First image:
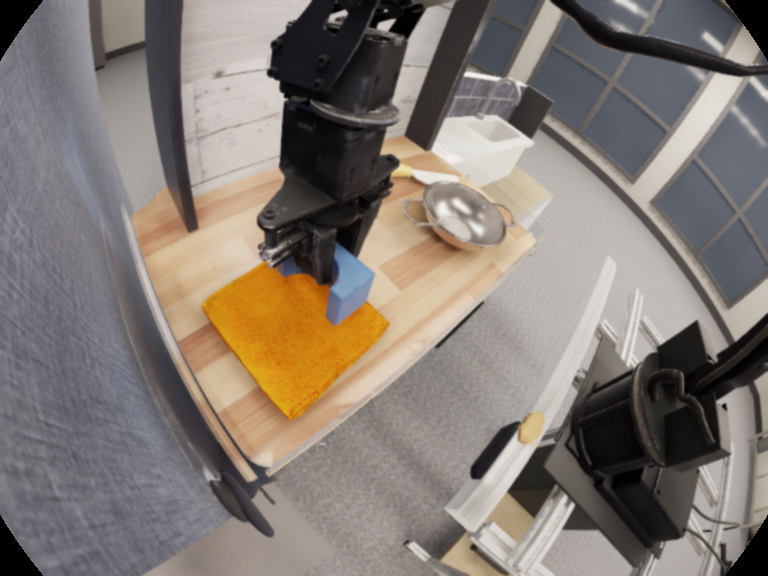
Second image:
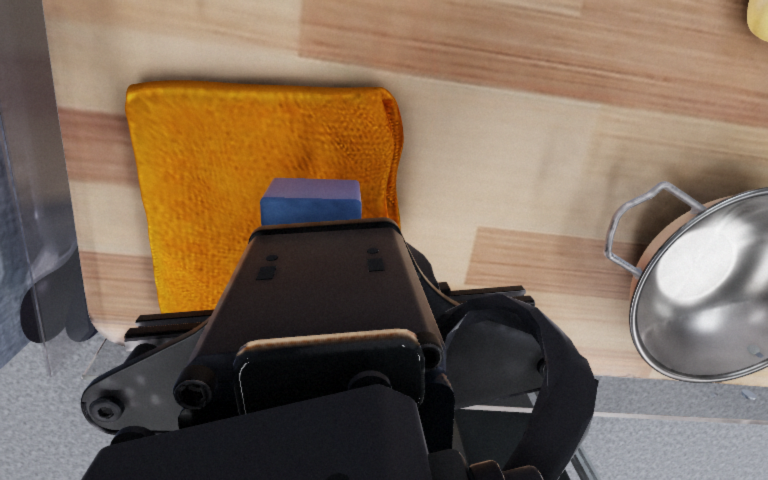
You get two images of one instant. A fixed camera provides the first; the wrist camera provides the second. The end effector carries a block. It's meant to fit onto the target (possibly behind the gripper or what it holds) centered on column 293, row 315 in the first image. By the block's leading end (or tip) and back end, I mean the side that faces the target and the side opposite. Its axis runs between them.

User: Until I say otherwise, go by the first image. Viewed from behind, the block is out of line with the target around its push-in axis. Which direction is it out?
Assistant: Clockwise

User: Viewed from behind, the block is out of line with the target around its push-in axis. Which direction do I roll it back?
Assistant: Counterclockwise

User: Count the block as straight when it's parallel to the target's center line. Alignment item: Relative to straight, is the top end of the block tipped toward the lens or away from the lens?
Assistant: The top end is tipped 4° away from the lens.

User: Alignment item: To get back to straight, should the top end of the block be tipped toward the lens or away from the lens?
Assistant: The top end should be tipped 4° toward the lens.

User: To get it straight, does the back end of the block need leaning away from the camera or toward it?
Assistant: Toward the camera

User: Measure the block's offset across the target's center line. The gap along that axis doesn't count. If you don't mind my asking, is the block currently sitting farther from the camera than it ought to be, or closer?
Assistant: farther

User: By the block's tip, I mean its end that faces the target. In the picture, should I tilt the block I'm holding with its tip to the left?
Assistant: Yes

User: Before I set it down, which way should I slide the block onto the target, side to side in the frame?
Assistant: Left
